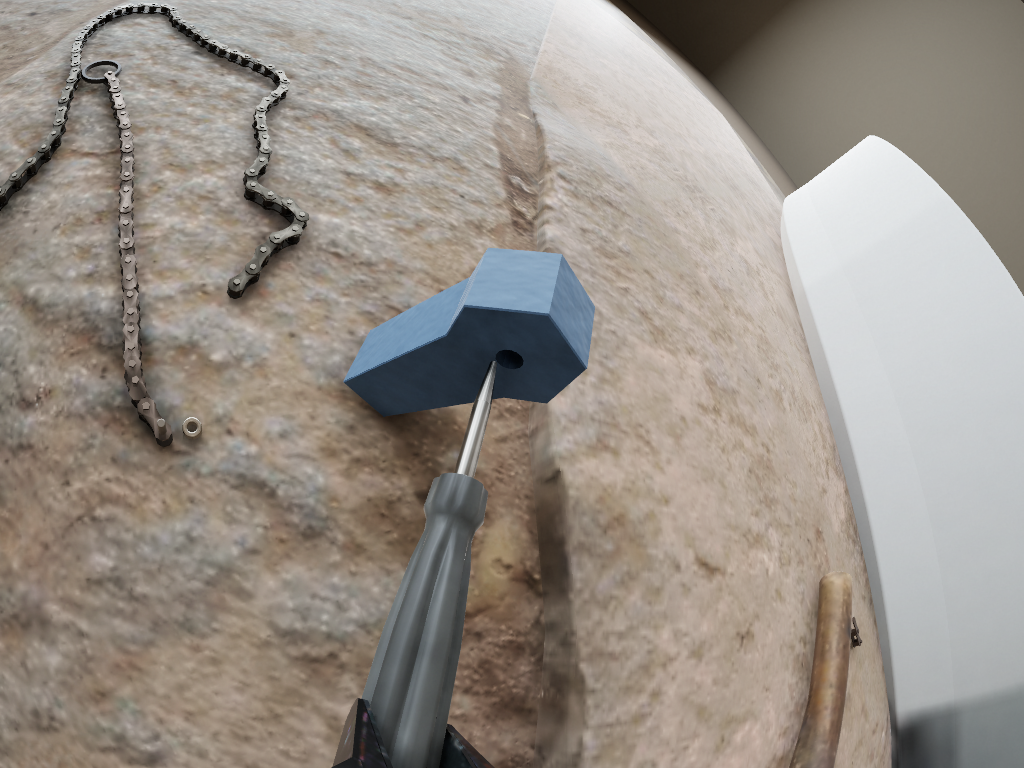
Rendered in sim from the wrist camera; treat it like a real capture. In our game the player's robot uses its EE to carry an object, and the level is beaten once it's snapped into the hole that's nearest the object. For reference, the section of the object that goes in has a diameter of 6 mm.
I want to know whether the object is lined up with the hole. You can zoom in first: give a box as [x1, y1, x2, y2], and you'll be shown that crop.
[440, 320, 570, 450]
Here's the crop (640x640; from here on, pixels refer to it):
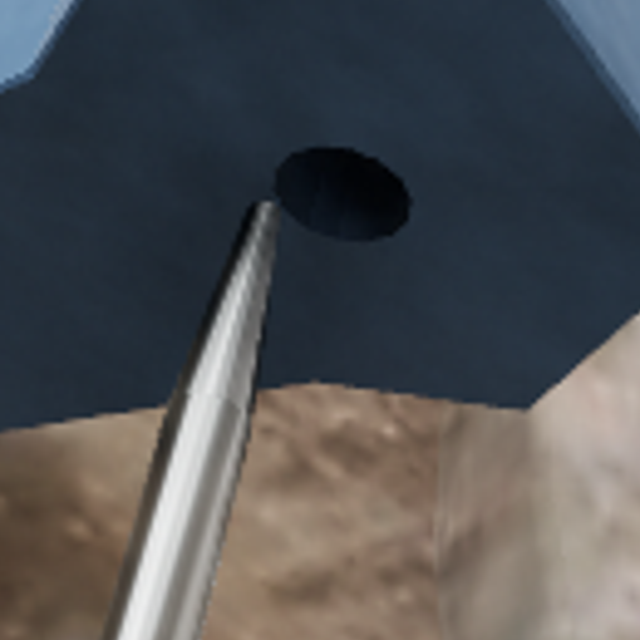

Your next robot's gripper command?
Swing the object's rear end 6 deg farther from the camera, pivoting on its leading end. Shift the object 5.0 mm right and 2.4 mm closer to the camera. Then push it straight in.
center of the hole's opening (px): (341, 195)
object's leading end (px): (265, 210)
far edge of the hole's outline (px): (328, 237)
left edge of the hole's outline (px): (273, 175)
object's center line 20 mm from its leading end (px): (211, 414)
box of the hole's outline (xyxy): [273, 146, 411, 242]
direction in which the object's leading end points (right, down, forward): [0.16, -0.71, 0.68]
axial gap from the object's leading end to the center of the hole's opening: 1.4 mm
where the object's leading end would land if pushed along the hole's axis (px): (270, 196)
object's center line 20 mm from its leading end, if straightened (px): (198, 430)
